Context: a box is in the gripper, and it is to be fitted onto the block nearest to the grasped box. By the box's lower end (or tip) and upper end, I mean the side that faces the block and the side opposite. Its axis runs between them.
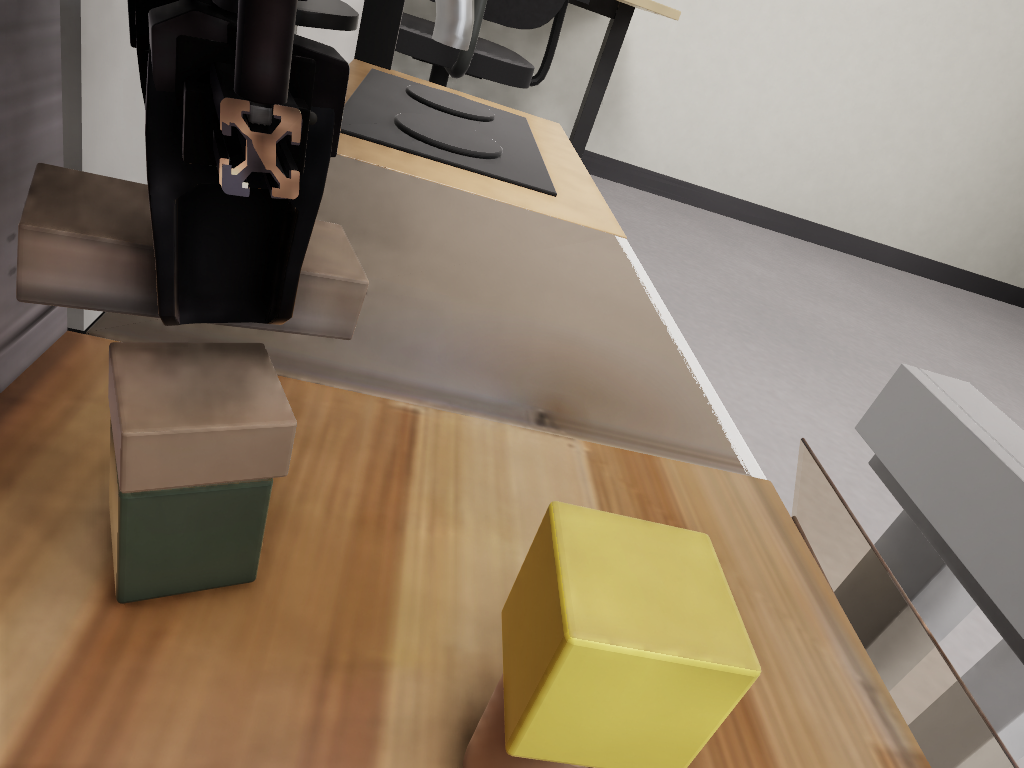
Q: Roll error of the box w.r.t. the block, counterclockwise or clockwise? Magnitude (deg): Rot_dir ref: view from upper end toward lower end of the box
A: Clockwise, 5°
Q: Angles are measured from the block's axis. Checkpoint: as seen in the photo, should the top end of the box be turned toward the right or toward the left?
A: left
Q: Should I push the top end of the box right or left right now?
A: Left
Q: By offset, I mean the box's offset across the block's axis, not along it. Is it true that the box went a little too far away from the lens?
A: Yes
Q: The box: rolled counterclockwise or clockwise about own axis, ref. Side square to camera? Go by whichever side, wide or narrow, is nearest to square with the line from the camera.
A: Counterclockwise
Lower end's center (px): [199, 289]
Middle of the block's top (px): [202, 381]
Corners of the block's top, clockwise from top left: [107, 339], [265, 340], [300, 423], [119, 434]
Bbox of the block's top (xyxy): [107, 339, 300, 434]
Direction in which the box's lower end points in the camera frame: [-0.37, 0.81, 0.47]
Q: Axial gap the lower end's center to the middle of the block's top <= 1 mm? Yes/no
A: No
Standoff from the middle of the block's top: 9.1 mm
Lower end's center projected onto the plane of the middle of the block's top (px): [195, 326]
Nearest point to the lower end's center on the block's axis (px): [206, 341]
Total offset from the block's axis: 20.5 mm
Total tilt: 4°
